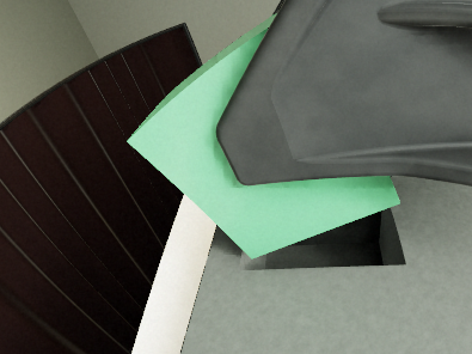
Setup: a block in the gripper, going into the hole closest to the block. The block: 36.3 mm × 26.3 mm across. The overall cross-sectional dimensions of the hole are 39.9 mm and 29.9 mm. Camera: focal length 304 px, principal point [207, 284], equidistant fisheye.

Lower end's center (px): [317, 195]
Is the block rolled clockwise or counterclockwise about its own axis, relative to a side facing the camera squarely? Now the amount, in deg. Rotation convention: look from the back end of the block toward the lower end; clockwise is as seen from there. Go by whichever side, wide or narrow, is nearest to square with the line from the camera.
17 degrees clockwise
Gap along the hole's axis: 8.8 mm
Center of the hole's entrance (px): [320, 223]
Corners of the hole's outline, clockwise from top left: [252, 195], [383, 186], [406, 264], [238, 270]
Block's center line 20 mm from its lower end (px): [270, 130]
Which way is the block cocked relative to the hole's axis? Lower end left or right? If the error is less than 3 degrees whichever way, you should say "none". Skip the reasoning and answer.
Right
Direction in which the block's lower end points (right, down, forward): [0.66, 0.53, 0.53]
